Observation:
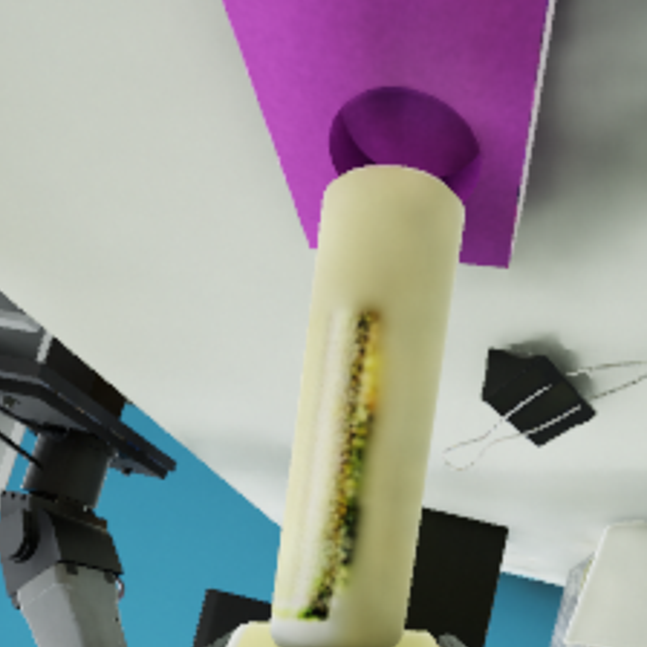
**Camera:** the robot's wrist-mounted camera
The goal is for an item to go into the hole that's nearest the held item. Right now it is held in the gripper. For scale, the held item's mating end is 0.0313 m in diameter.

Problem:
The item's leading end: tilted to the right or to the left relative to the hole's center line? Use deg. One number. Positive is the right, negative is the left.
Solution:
-9

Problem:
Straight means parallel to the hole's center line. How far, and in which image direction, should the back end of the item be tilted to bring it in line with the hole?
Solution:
9° to the left
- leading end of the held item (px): [391, 198]
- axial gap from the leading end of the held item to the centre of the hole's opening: 11.9 mm
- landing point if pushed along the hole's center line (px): [403, 151]

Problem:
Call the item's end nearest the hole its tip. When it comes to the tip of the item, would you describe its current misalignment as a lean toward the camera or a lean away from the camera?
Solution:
Toward

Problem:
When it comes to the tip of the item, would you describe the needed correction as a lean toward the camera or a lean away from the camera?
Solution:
Away
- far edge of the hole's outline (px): [389, 215]
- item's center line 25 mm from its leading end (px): [381, 316]

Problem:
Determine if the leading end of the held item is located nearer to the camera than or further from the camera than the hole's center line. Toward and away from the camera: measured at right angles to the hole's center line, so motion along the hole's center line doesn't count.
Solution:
nearer

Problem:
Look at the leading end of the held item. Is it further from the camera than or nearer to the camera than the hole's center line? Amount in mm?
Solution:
2.7 mm nearer
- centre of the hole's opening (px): [403, 161]
